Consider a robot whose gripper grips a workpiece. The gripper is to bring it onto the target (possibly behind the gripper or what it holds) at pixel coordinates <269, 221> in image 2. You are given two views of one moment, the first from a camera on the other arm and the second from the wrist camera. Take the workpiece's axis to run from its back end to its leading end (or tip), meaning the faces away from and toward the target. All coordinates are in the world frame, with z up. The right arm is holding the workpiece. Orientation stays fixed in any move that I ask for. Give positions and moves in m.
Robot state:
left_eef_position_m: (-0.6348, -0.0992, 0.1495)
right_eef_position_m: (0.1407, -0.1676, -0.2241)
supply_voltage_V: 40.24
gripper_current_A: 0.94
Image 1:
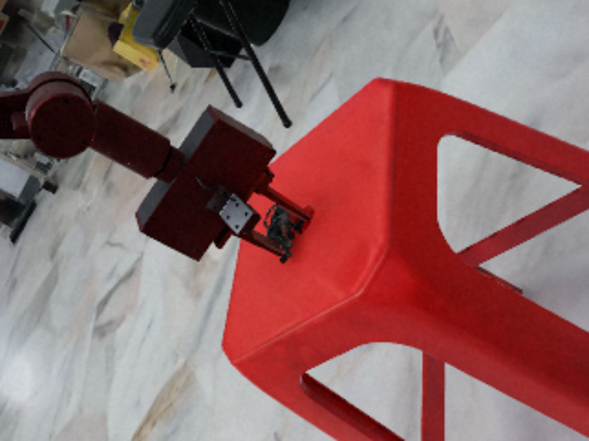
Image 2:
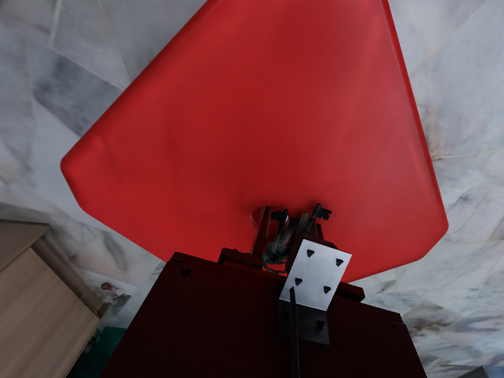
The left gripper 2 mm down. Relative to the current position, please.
(0.0000, 0.0000, -0.0020)
